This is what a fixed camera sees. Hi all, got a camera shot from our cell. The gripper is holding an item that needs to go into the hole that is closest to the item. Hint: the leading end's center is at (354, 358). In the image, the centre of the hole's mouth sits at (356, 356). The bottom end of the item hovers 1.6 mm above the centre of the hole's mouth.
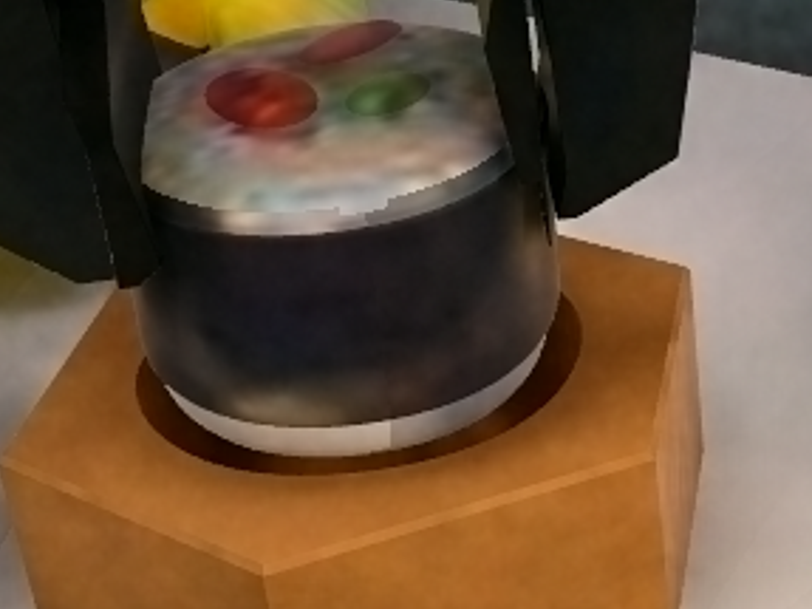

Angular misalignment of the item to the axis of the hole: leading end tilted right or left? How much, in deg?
0°
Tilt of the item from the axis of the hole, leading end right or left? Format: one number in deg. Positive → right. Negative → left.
0
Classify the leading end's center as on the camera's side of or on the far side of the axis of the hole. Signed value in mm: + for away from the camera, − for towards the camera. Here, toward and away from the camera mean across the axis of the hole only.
-3
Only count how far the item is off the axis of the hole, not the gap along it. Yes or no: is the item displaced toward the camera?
Yes
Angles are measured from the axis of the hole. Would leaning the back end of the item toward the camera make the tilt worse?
Yes
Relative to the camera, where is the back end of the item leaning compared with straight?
Toward the camera
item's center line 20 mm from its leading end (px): (319, 140)
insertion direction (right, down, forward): [0.13, 0.86, 0.49]
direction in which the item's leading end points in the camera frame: [0.12, 0.83, 0.55]
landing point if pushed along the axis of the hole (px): (357, 375)
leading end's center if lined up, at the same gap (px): (353, 339)
